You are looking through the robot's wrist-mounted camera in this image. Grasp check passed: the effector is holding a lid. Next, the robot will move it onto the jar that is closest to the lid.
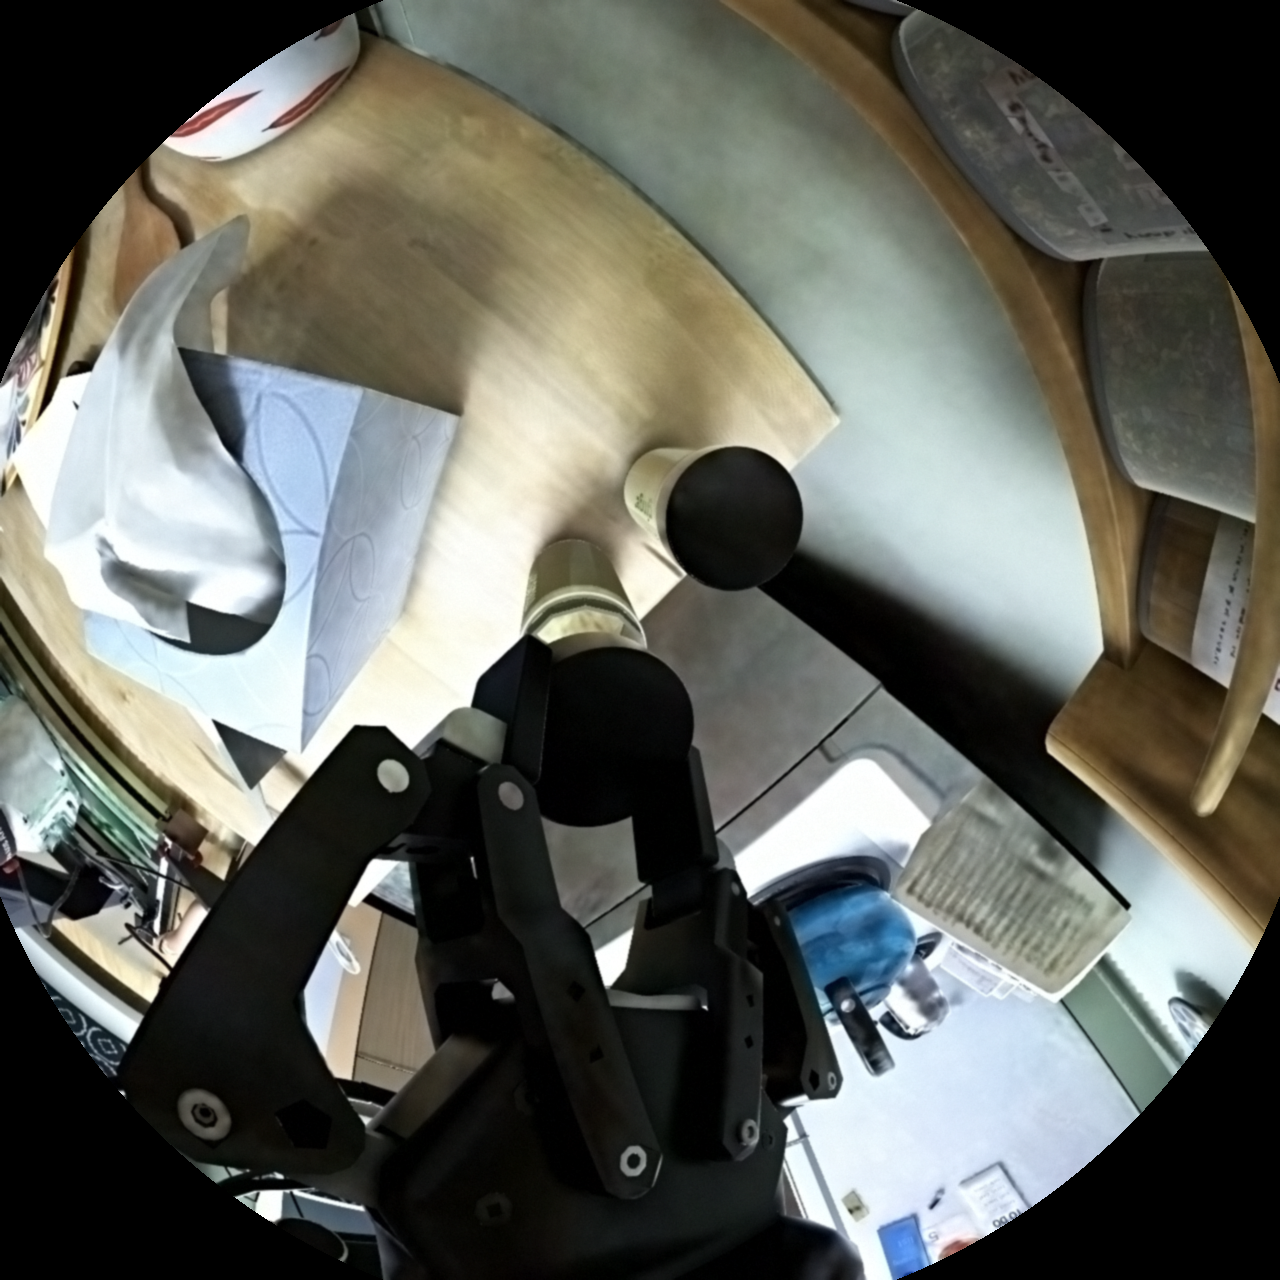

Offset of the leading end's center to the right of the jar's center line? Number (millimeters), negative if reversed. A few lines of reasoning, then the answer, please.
Leading end at [588, 723], jar at [585, 668]
Gap along the axis ≈ 37.9 mm
Pushed straight on, it lands at [579, 662]
Its miss has a component of 5.0 px to the left
Scale that way ≈ 2.96 px/mm
Offset = 5.0 / 2.96 = 1.7 mm
So: -1.7

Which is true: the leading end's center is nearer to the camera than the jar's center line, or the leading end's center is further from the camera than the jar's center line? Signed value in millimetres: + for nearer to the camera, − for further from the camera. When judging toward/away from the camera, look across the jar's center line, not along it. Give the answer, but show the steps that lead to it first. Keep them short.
Leading end at [588, 723], jar at [585, 668]
Gap along the axis ≈ 37.9 mm
Pushed straight on, it lands at [579, 662]
Its miss has a component of 6.5 px nearer to the camera
Scale that way ≈ 2.67 px/mm
Offset = 6.5 / 2.67 = 2.4 mm
So: 2.4

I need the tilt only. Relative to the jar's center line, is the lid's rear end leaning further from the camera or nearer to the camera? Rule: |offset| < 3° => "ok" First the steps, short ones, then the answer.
Leading end at [588, 723]
10 mm back along its center line: [601, 739]
If it were straight, that would be at [592, 745]
The difference has a component of 2.8 px nearer to the camera
At about 3.27 px/mm, that's 2.8 / 3.27 = 0.9 mm
Its rear end leans asin(0.9 / 10) = 5° that way, so its leading end points further from the camera
So: nearer

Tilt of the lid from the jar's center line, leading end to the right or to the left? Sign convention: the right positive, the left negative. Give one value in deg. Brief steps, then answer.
Leading end at [588, 723]
10 mm back along its center line: [601, 739]
If it were straight, that would be at [592, 745]
The difference has a component of 10.0 px to the right
At about 4.04 px/mm, that's 10.0 / 4.04 = 2.5 mm
Its rear end leans asin(2.5 / 10) = 14° that way, so its leading end points to the left
So: -14
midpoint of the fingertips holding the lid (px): [595, 710]
